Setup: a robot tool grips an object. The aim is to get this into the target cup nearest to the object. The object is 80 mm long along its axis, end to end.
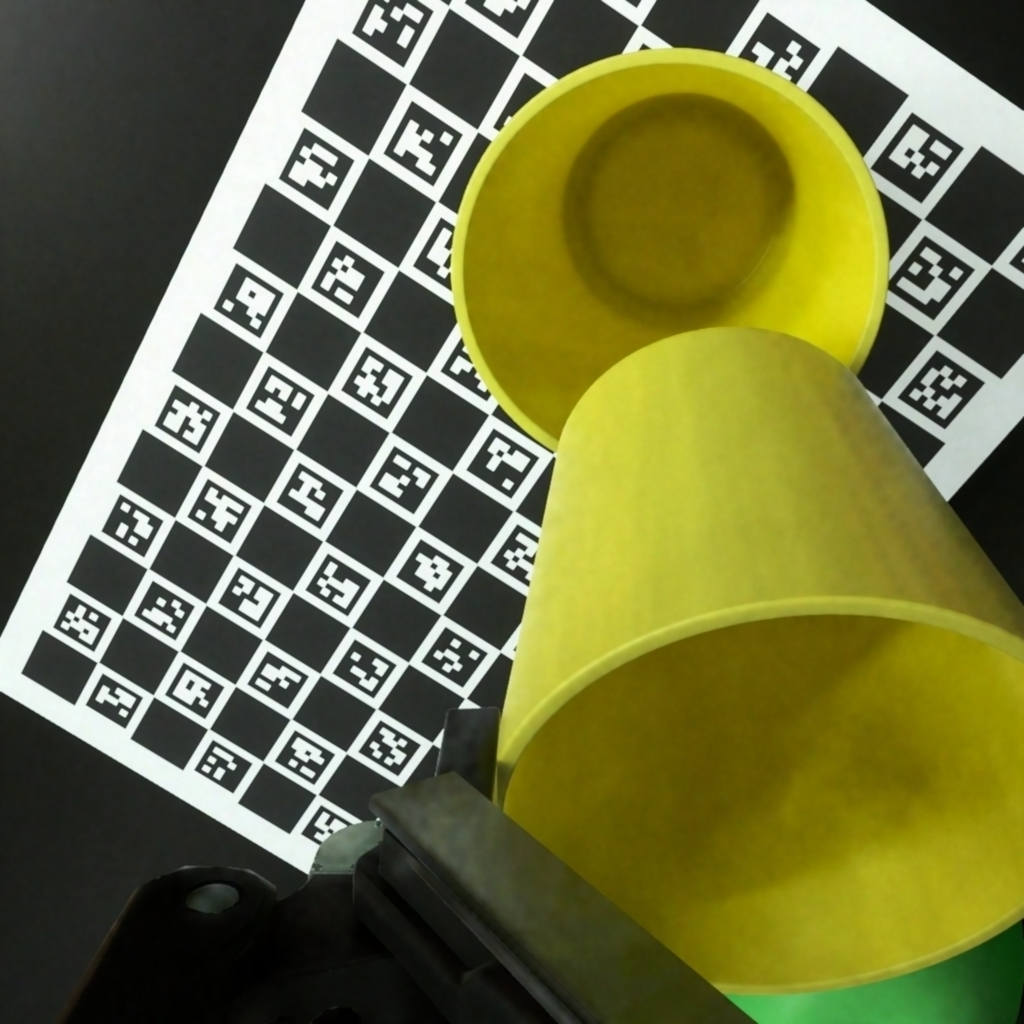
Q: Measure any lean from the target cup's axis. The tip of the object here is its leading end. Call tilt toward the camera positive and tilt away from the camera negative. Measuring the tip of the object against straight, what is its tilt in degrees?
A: +14°

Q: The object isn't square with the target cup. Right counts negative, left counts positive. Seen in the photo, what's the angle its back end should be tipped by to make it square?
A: 8°

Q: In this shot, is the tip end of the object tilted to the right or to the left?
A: It's tilted to the left.

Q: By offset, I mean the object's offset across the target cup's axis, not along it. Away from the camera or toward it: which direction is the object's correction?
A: Toward the camera.

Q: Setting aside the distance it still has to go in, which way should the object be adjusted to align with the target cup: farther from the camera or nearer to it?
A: Nearer

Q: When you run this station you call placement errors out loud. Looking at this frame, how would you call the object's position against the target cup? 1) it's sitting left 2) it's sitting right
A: 2
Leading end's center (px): (715, 463)
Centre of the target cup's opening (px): (663, 281)
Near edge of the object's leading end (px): (737, 322)
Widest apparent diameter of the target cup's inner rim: 413 px
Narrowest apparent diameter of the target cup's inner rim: 403 px
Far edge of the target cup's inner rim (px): (649, 471)
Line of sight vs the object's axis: 36°
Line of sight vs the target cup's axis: 12°
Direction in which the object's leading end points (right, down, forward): [0.02, -0.61, 0.79]
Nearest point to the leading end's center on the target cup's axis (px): (660, 293)
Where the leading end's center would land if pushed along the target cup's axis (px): (716, 445)
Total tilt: 16°
